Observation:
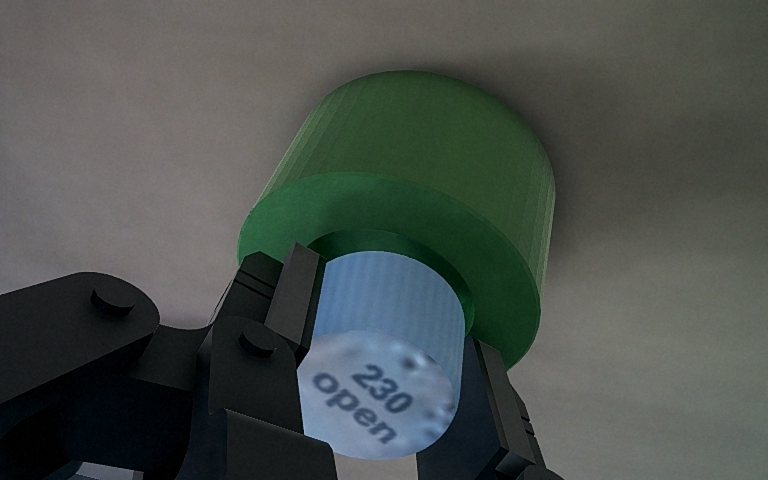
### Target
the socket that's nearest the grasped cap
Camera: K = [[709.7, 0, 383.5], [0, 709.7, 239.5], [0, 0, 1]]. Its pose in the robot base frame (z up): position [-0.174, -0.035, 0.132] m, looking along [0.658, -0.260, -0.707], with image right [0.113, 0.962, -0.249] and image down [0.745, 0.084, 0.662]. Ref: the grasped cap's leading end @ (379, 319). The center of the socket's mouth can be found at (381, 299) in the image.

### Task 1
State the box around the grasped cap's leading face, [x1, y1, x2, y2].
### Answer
[296, 248, 465, 381]
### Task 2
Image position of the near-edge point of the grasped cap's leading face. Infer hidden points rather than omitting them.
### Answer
(401, 251)
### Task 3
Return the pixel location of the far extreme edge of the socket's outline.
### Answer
(364, 351)
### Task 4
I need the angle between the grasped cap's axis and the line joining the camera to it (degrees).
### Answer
39.6 degrees
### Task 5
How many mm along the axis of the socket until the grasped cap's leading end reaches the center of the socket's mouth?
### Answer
5.3 mm
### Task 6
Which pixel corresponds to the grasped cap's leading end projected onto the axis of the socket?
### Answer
(375, 318)
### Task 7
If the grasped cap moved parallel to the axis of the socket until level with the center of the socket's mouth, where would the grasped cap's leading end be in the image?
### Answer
(386, 299)
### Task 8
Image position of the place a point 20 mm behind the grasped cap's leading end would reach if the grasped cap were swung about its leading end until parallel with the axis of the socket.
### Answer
(351, 401)
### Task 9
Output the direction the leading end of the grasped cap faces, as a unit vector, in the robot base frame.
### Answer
[0.16, -0.16, -0.97]
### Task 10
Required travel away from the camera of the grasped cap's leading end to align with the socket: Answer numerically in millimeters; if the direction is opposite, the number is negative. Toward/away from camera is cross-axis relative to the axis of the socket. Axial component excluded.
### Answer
0.2
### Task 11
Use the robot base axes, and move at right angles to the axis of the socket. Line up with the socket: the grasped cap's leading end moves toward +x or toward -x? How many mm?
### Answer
-x, 0.1 mm
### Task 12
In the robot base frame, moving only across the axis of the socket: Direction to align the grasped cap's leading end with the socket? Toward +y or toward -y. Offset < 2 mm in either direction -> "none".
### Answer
none
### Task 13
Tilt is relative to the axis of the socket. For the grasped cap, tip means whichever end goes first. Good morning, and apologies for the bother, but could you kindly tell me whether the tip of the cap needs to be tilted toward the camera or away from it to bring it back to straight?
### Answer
Toward
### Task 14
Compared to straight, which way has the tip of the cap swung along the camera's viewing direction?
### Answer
Away from the camera
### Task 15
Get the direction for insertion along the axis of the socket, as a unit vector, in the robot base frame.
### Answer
[0.00, 0.00, -1.00]
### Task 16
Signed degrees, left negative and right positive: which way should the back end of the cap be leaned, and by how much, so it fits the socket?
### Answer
-5.4°
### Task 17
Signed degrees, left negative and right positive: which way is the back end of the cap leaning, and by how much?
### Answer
+5.4°
